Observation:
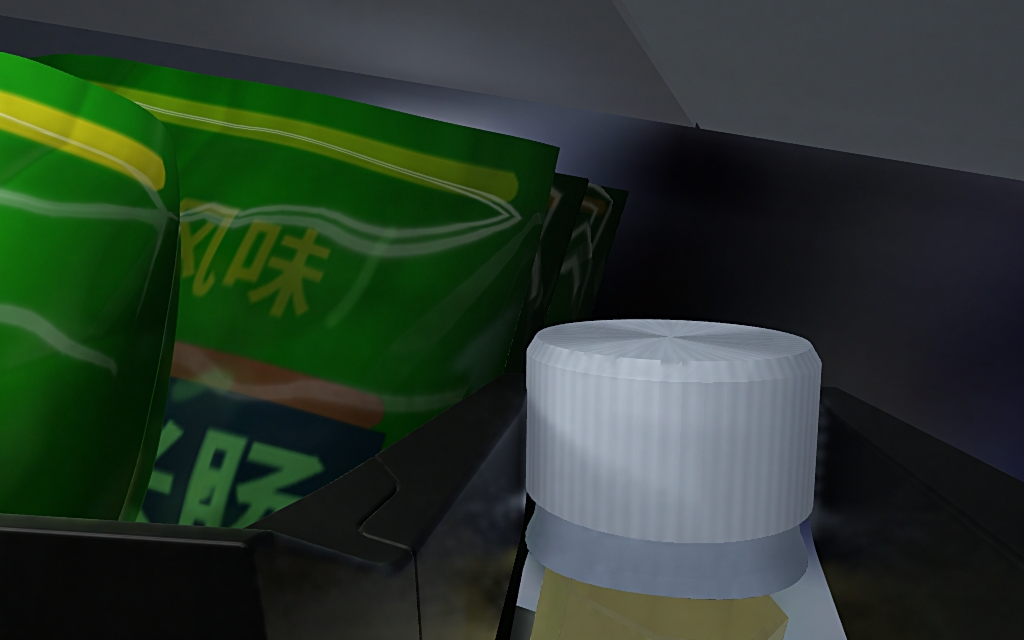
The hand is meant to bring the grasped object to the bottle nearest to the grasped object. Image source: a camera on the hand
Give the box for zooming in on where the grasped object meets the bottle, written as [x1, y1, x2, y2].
[400, 230, 810, 640]
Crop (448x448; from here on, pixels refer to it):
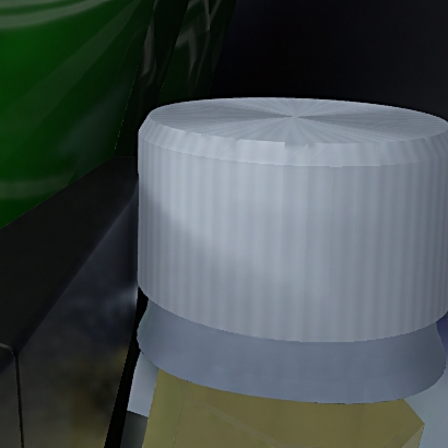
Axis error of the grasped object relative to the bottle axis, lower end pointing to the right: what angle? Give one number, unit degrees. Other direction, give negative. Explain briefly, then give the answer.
Lower end at (287, 330)
20 mm back along its center line: (292, 169)
If it were straight, that would be at (324, 174)
The difference has a component of 31.8 px to the left
At about 8.67 px/mm, that's 31.8 / 8.67 = 3.7 mm
Its tail end leans asin(3.7 / 20) = 11° that way, so its lower end points to the right
So: 11
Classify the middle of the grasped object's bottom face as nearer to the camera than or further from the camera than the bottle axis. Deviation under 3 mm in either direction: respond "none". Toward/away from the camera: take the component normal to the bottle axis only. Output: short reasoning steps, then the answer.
Lower end at (287, 330), bottle at (289, 383)
Gap along the axis ≈ 5.4 mm
Pushed straight on, it lands at (277, 371)
Its miss has a component of 8.1 px further from the camera
Scale that way ≈ 3.56 px/mm
Offset = 8.1 / 3.56 = 2.3 mm
So: none
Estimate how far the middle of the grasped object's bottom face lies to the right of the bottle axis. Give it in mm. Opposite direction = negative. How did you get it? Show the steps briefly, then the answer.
Lower end at (287, 330), bottle at (289, 383)
Gap along the axis ≈ 5.4 mm
Pushed straight on, it lands at (277, 371)
Its miss has a component of 14.6 px to the left
Scale that way ≈ 8.53 px/mm
Offset = 14.6 / 8.53 = 1.7 mm
So: -1.7
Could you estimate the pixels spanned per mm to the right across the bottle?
8.7
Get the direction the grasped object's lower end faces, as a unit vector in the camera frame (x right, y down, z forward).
[-0.01, 0.99, 0.13]
